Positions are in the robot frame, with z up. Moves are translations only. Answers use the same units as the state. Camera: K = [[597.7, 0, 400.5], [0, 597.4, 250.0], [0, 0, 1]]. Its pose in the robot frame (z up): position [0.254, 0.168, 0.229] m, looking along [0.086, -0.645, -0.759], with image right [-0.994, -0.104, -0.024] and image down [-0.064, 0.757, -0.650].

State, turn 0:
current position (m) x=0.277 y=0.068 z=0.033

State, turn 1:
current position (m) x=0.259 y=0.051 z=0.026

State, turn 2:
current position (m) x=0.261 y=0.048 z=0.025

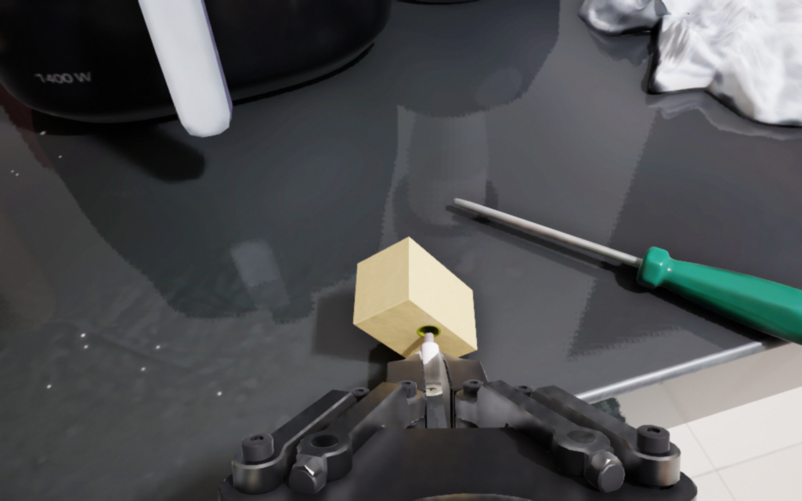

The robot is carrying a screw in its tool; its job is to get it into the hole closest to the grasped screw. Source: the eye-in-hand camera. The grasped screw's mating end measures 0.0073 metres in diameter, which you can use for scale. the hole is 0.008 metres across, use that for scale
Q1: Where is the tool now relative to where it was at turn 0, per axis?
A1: x=-0.016 y=-0.020 z=-0.008
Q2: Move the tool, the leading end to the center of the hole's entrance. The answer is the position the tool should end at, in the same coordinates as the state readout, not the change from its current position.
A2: x=0.261 y=0.047 z=0.026
